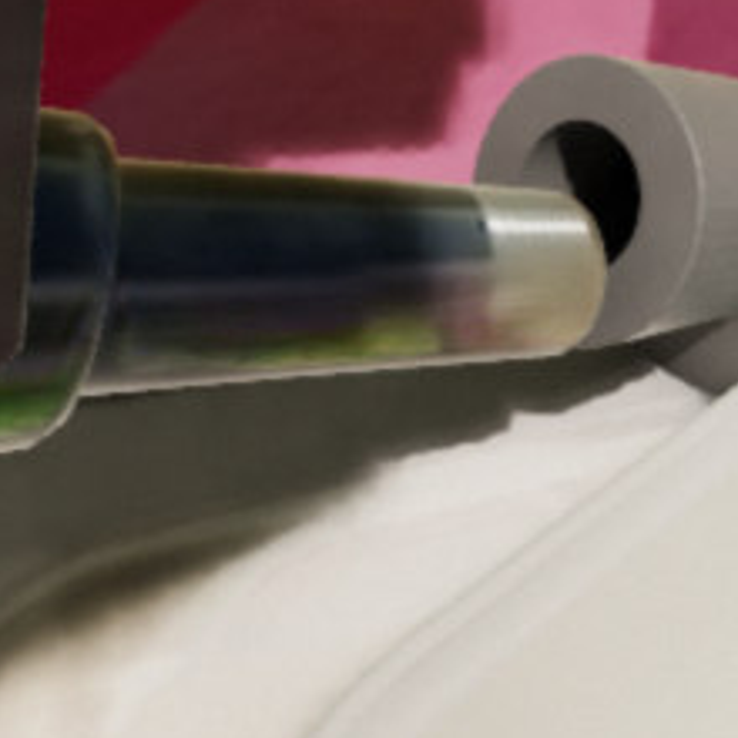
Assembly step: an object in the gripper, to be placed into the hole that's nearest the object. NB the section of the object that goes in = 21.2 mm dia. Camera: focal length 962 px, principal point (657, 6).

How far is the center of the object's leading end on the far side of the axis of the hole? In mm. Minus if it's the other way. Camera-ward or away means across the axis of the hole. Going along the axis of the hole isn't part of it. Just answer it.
-3
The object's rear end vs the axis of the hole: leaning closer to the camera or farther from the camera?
farther
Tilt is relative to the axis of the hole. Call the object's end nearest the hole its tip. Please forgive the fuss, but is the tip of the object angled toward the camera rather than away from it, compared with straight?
Yes
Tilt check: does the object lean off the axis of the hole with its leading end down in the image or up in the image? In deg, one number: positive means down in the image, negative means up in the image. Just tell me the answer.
5
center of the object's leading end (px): (559, 271)
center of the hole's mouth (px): (576, 197)
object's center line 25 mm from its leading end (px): (388, 270)
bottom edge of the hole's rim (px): (581, 276)
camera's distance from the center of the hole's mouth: 14.2 cm
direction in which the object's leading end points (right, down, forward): [0.73, 0.18, 0.66]
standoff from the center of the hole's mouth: 8 mm
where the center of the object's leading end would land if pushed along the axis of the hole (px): (595, 266)
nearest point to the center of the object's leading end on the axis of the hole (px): (540, 198)
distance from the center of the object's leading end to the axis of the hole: 10 mm
